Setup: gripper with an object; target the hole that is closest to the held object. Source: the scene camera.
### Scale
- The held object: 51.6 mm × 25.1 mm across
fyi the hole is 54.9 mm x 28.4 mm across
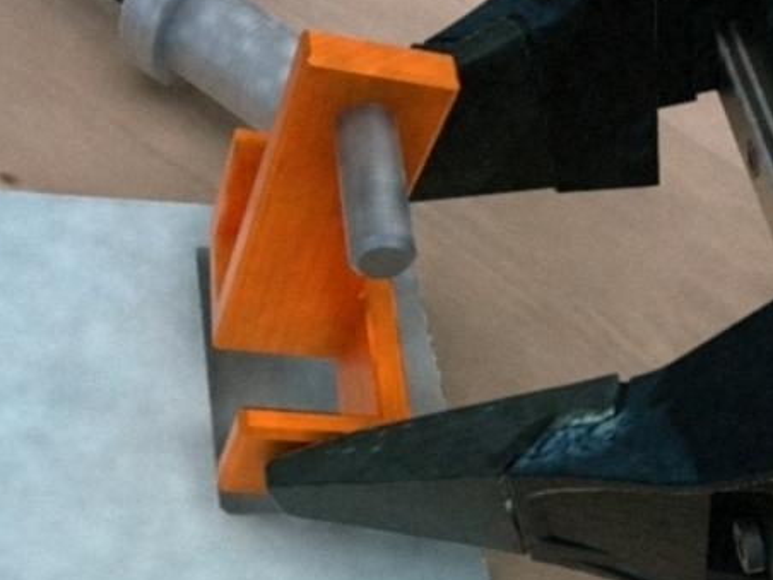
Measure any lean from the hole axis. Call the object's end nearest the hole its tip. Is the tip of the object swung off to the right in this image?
No.

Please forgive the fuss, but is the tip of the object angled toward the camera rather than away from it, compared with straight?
No

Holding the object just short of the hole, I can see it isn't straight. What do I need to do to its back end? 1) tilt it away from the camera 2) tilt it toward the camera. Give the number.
1

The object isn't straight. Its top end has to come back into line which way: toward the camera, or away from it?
away

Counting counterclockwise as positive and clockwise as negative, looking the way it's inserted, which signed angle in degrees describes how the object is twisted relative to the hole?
-2°

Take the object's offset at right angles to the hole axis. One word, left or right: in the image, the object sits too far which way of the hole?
left

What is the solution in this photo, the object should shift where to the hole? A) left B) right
B

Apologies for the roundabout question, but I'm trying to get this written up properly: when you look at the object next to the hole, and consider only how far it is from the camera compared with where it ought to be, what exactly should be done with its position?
Move it farther from the camera
